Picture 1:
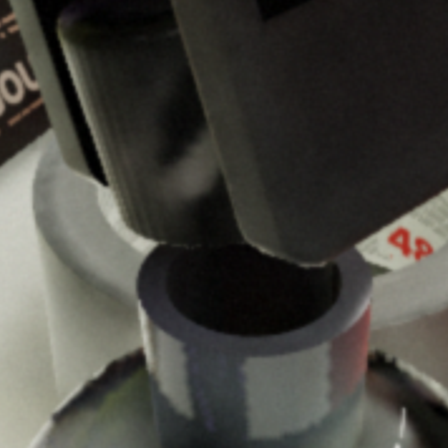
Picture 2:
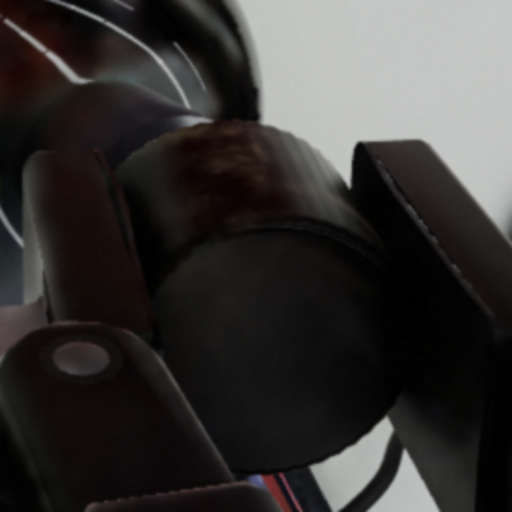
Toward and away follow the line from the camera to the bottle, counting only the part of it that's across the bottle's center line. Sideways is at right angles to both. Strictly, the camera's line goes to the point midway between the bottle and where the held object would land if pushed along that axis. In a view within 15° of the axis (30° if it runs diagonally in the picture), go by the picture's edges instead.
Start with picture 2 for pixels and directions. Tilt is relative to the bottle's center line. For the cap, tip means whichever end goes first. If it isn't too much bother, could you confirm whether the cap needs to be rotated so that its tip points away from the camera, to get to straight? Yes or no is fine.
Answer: No
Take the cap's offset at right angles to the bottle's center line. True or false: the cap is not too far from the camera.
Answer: True
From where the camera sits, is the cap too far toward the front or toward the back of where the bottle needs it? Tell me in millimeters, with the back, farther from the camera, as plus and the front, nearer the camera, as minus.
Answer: -1.4 mm
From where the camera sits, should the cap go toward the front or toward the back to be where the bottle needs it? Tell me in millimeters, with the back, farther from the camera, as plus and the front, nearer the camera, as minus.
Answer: +1.4 mm
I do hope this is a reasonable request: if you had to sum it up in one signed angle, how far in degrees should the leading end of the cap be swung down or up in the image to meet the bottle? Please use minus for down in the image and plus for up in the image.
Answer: -15°
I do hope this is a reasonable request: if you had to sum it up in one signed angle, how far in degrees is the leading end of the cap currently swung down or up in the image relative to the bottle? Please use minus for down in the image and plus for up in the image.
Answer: +15°
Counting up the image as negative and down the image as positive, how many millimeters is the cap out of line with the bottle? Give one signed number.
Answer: -0.9 mm
